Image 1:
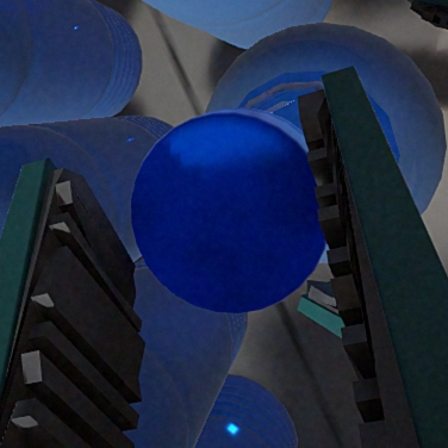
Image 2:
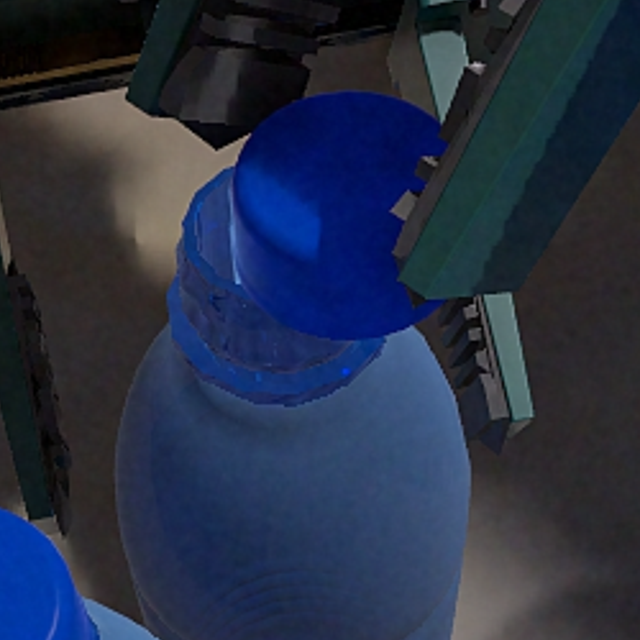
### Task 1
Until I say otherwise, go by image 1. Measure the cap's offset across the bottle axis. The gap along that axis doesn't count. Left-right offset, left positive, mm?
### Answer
9.2 mm
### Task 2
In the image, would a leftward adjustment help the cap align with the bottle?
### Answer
No
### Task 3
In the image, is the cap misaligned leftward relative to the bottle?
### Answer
Yes
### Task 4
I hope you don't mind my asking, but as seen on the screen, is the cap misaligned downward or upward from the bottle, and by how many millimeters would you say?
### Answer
Downward, 5.4 mm
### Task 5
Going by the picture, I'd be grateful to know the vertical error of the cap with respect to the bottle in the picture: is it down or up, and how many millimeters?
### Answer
Down, 5.4 mm
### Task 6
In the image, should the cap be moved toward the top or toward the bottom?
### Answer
Top
